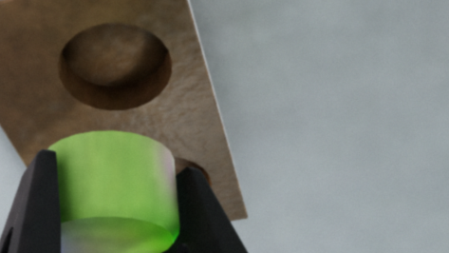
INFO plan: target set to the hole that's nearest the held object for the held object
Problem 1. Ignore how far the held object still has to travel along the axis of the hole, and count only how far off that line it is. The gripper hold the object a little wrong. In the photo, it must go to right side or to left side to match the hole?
Right side
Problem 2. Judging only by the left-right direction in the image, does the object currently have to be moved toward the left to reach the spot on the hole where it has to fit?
No
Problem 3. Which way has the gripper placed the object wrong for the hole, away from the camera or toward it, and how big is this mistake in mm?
Away from the camera, 5 mm.
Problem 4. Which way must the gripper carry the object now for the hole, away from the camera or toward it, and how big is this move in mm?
Toward the camera, 5 mm.
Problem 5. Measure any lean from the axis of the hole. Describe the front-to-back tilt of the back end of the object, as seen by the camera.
Leaning away from the camera
